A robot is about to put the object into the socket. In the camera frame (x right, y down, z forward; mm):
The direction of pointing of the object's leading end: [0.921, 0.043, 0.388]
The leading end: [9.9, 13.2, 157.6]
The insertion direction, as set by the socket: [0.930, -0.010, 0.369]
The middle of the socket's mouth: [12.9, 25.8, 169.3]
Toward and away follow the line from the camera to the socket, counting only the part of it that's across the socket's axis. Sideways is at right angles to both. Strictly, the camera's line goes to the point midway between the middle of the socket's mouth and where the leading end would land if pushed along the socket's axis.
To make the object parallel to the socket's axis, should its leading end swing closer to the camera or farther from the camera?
closer
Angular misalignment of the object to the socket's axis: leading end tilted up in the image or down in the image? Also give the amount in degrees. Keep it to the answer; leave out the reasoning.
3 degrees down
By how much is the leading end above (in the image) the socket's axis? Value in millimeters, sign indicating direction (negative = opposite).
11.2
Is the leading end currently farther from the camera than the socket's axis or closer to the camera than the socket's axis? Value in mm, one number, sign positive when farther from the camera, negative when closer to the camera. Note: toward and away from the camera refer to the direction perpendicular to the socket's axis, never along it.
-11.4
